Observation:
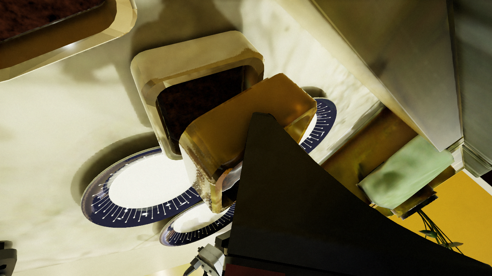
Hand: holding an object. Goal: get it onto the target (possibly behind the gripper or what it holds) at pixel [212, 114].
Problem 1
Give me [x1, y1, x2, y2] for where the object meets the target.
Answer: [90, 0, 330, 240]
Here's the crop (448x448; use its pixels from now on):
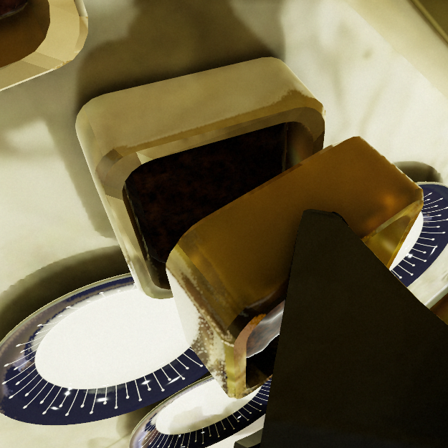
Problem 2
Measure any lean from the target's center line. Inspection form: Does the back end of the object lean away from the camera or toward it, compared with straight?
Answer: The back end leans 11° away from the camera.
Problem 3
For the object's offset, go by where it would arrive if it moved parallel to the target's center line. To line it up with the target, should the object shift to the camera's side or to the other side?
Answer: the camera's side
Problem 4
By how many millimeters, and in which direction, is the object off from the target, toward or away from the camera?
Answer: 9.6 mm away from the camera
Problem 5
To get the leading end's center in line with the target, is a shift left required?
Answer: yes
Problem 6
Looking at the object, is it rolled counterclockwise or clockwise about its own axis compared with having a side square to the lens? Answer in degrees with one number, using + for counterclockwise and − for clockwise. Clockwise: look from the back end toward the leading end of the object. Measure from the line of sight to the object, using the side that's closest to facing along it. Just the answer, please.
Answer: -23
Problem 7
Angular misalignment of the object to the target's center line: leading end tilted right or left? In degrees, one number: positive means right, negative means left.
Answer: -11
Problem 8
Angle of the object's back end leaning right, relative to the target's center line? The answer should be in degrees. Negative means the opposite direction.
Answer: 11
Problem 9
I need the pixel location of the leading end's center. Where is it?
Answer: (264, 244)
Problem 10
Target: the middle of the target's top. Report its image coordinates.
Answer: (229, 214)
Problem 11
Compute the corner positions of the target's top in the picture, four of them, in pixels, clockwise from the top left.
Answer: (89, 162), (330, 96), (313, 245), (148, 308)
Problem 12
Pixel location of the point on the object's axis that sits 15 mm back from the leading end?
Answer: (287, 268)
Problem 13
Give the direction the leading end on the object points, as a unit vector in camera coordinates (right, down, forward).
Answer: [-0.64, -0.69, 0.34]
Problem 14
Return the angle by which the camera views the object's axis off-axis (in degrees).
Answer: 66°
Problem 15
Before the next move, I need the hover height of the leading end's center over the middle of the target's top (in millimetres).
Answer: 16.2 mm
